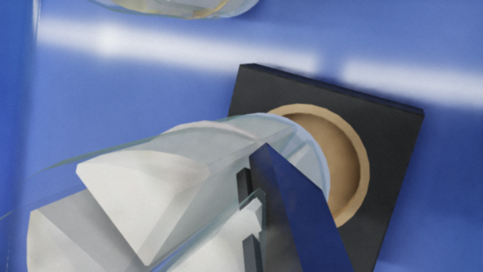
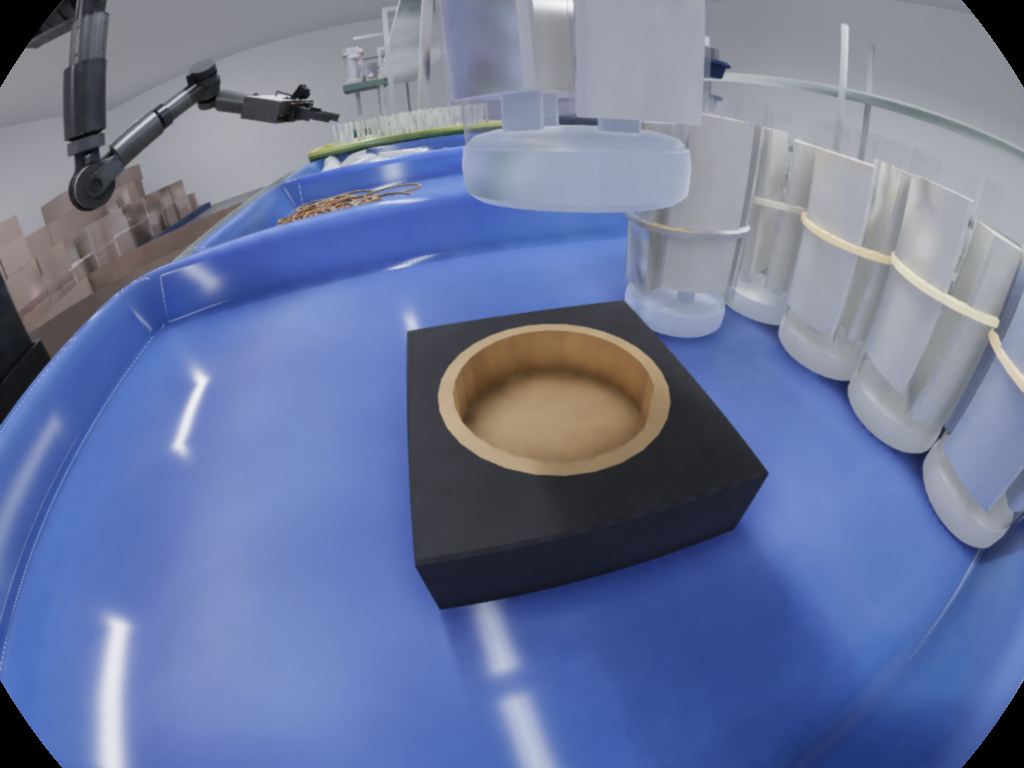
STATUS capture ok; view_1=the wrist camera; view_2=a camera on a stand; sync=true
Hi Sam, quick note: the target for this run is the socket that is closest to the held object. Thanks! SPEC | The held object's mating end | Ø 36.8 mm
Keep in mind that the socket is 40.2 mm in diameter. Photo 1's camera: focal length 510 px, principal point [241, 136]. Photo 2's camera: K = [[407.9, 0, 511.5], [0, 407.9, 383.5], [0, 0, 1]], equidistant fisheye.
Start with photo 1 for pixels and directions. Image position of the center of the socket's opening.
[300, 170]
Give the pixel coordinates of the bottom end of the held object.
[264, 178]
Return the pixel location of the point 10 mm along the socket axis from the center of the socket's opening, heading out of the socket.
[294, 177]
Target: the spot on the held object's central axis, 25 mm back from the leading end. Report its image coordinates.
[234, 203]
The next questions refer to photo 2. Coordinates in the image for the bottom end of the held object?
[577, 188]
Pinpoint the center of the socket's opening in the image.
[554, 383]
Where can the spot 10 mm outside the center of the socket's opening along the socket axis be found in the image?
[555, 340]
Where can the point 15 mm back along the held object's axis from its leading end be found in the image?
[575, 99]
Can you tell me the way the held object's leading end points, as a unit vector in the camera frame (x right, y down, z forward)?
[0.06, 0.79, 0.62]
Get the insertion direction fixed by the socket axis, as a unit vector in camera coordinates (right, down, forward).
[0.05, 0.78, 0.63]
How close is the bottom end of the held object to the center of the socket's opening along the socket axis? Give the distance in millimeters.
36.7 mm
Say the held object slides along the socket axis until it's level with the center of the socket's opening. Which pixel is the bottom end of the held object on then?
[571, 366]
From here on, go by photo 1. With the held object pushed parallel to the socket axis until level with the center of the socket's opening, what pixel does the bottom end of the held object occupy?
[292, 153]
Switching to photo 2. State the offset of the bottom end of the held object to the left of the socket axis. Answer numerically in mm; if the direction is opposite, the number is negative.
-3.4
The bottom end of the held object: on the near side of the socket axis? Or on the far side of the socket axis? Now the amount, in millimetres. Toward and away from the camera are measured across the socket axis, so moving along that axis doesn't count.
5.8 mm to the far side
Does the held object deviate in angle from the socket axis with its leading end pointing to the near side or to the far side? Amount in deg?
0.7° to the near side
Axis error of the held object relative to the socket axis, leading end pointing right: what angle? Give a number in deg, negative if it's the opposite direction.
0.7
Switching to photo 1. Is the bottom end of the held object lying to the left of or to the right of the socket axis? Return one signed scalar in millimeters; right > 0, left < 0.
-3.0
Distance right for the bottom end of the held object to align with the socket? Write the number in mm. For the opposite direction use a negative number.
3.0
